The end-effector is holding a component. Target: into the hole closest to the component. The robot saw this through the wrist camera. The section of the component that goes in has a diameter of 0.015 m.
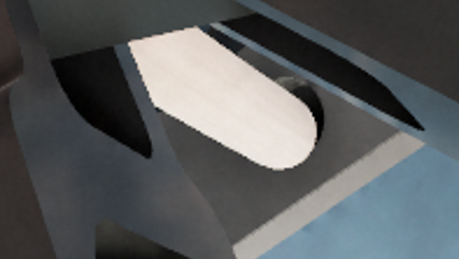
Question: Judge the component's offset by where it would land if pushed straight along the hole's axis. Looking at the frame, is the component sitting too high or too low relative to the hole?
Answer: Too low

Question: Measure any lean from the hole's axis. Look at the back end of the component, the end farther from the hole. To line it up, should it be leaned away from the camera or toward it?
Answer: Away

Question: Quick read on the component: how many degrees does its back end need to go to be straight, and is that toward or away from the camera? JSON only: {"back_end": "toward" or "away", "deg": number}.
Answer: {"back_end": "away", "deg": 5}

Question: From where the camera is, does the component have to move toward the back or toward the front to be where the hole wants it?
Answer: back

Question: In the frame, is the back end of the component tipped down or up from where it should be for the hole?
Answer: up

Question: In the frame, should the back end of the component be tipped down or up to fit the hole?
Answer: down

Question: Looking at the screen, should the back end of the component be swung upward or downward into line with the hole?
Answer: downward
